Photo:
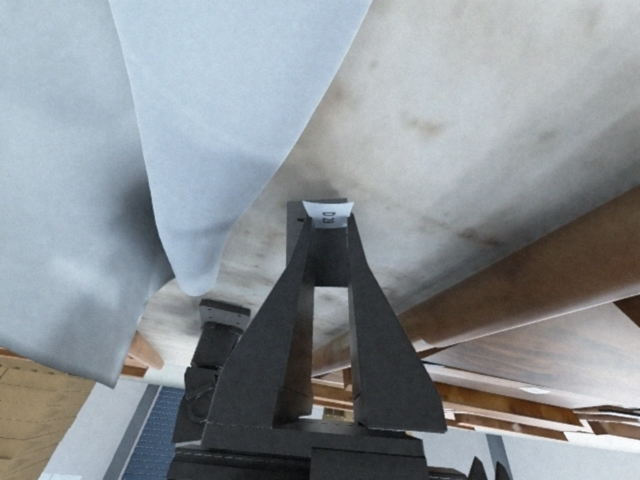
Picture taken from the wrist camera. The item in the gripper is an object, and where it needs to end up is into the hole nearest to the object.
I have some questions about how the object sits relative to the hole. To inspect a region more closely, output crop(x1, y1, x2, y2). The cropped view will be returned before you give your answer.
crop(290, 160, 420, 290)
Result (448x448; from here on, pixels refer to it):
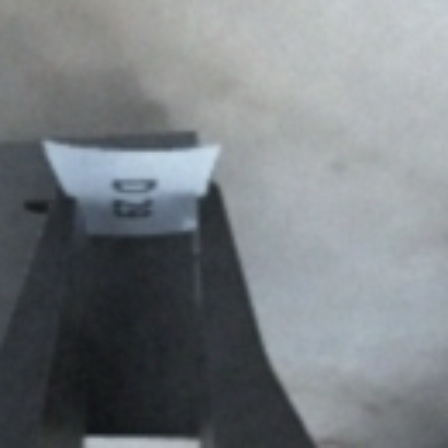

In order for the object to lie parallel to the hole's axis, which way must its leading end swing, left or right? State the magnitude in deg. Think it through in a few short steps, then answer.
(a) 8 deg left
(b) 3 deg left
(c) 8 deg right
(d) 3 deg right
Leading end at [140, 232]
30 mm back along its center line: [135, 171]
If it were straight, that would be at [99, 193]
The difference has a component of 35.8 px right
At about 8.31 px/mm, that's 35.8 / 8.31 = 4.3 mm
Its back end leans asin(4.3 / 30) = 8° that way, so its leading end points left
=> c

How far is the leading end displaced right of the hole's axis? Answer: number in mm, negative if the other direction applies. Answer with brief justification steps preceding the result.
Leading end at [140, 232], hole at [81, 207]
Gap along the axis ≈ 0.9 mm
Pushed straight in, it lands at [141, 233]
Its miss has a component of 60.2 px right
Scale that way ≈ 6.23 px/mm
Offset = 60.2 / 6.23 = 9.7 mm
=> 9.7

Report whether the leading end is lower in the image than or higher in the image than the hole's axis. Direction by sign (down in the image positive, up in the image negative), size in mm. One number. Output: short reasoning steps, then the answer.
Leading end at [140, 232], hole at [81, 207]
Gap along the axis ≈ 0.9 mm
Pushed straight in, it lands at [141, 233]
Its miss has a component of 28.3 px down in the image
Scale that way ≈ 6.27 px/mm
Offset = 28.3 / 6.27 = 4.5 mm
=> 4.5

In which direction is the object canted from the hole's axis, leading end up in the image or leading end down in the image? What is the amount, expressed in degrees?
5 deg down

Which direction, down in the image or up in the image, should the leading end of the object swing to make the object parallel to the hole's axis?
up
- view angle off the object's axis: 14 deg
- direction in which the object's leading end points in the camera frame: [0.06, 0.19, 0.98]
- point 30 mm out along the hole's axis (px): [24, 161]
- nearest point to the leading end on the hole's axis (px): [80, 206]
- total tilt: 9 deg
